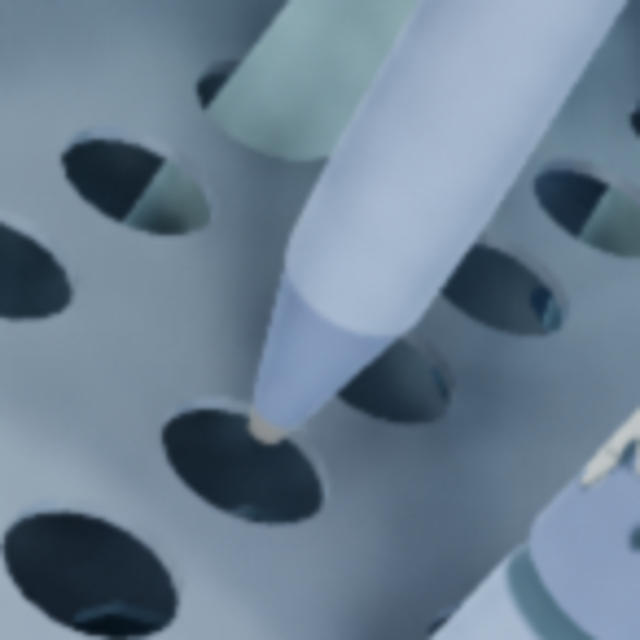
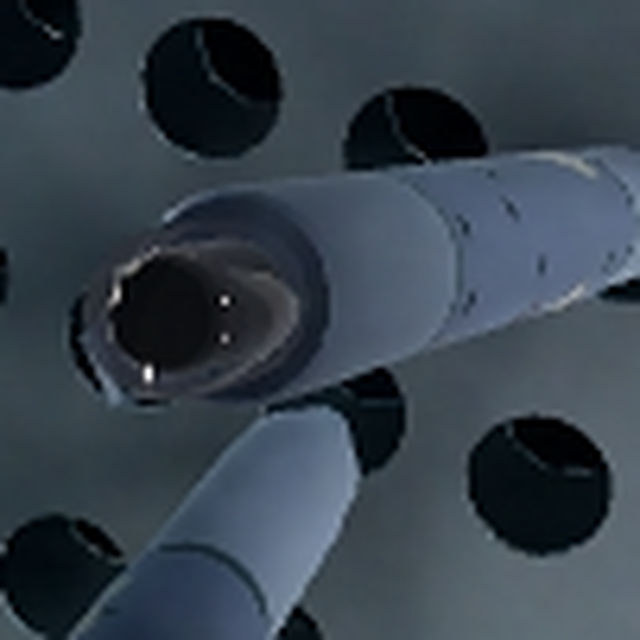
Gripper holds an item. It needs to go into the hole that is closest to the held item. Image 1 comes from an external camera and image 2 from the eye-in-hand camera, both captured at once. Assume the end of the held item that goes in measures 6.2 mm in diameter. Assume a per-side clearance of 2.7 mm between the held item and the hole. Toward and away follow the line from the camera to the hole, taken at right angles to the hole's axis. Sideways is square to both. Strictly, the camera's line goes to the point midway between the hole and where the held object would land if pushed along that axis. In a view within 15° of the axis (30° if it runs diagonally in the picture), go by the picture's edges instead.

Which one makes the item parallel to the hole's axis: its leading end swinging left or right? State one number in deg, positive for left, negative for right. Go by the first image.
-3.6
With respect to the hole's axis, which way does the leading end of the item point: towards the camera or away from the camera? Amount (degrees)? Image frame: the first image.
Away, 0.8 degrees
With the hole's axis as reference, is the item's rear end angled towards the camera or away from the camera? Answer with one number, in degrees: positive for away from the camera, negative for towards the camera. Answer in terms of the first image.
-0.8
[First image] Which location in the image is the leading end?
(264, 431)
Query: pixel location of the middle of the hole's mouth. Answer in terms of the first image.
(245, 460)
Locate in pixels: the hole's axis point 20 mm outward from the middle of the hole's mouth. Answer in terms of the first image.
(359, 231)
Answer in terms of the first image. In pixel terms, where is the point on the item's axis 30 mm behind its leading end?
(470, 87)
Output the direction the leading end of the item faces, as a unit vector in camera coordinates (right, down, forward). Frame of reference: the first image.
[-0.42, 0.69, 0.59]
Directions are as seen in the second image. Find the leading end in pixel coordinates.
(331, 422)
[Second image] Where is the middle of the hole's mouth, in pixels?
(334, 412)
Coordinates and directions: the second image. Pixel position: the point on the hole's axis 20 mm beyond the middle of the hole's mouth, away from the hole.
(282, 496)
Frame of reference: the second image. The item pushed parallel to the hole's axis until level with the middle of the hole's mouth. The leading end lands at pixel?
(338, 410)
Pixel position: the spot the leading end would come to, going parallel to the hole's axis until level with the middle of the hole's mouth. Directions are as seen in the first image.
(247, 465)
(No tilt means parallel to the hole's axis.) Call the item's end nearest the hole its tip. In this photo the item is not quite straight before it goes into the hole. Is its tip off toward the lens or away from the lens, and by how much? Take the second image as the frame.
Away from the lens, 3.4°
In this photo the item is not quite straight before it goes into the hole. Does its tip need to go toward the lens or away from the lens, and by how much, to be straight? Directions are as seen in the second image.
Toward the lens, 3.4°
